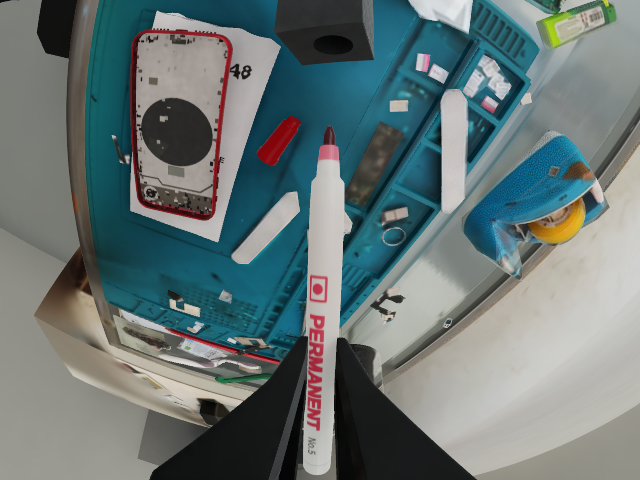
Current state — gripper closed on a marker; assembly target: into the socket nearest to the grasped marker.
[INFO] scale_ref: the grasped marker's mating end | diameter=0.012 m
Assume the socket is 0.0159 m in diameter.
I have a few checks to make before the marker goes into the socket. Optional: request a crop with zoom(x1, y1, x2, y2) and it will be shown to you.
zoom(210, 0, 450, 240)
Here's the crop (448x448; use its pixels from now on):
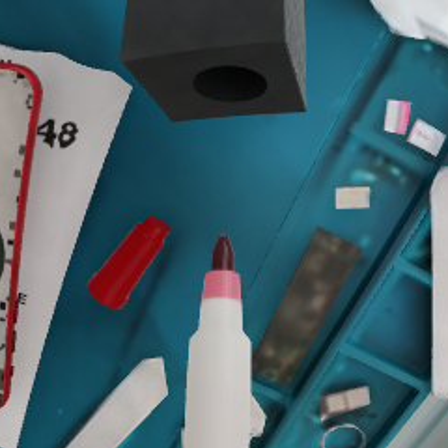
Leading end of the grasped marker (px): x=223, y=234
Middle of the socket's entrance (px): x=229, y=84
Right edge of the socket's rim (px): x=267, y=86
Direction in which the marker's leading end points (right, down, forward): [0.04, -1.00, -0.02]
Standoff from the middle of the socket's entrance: 35 mm
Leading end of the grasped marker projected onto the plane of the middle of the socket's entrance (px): x=229, y=84
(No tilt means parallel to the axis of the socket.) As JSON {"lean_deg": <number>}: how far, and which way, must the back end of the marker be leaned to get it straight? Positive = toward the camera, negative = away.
{"lean_deg": -5}
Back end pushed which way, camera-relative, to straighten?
Away from the camera.
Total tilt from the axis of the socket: 5 deg
